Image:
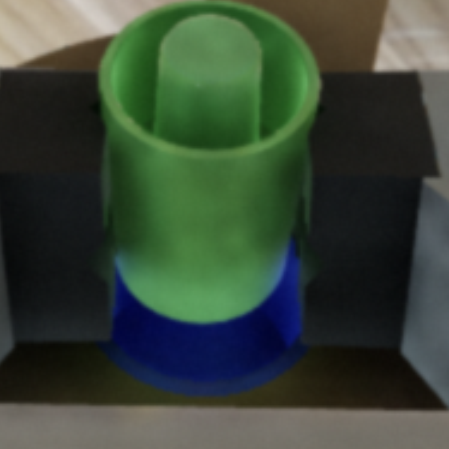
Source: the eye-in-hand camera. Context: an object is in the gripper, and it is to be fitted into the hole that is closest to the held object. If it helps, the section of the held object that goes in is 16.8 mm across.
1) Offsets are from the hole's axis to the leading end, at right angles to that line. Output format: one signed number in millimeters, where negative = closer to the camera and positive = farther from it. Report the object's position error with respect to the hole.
2.4

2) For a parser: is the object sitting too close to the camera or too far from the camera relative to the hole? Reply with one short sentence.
It is too far from the camera.

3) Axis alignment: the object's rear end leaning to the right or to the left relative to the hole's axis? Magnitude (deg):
1 degree left

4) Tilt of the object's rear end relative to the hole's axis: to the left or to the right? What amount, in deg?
1 degree left

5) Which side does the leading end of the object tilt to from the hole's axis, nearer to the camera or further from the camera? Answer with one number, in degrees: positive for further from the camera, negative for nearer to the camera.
-2

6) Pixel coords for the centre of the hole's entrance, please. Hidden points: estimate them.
(201, 283)

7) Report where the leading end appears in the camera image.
(200, 252)

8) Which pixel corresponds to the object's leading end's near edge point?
(193, 324)

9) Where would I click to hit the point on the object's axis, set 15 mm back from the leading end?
(205, 147)

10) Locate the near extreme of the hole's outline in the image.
(192, 380)

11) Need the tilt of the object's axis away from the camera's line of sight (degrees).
36

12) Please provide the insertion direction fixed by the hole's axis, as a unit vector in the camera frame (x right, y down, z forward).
[-0.02, 0.61, 0.79]

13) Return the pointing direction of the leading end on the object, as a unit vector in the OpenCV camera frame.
[0.00, 0.64, 0.77]

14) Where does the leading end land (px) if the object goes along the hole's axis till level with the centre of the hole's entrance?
(199, 260)
